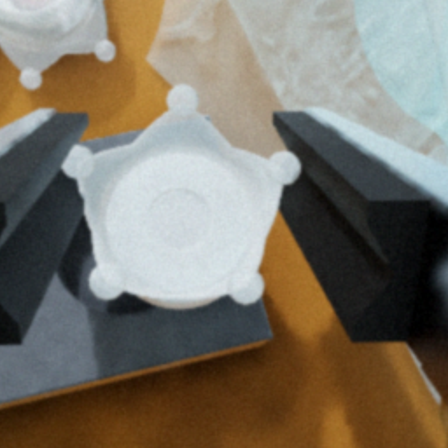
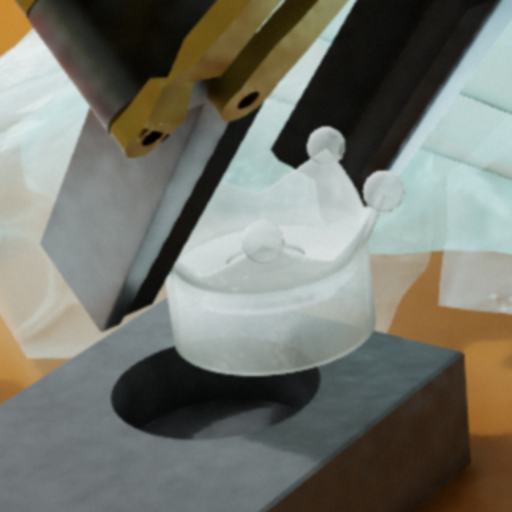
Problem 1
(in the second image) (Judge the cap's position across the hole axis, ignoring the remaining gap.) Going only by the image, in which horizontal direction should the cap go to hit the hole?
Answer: Leftward
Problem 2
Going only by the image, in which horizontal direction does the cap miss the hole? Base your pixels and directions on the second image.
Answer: Rightward
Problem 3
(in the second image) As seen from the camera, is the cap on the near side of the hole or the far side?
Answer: far
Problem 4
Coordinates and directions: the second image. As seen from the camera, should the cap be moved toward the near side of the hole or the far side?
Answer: near
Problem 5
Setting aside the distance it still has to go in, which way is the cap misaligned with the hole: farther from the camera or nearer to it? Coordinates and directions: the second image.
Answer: Farther
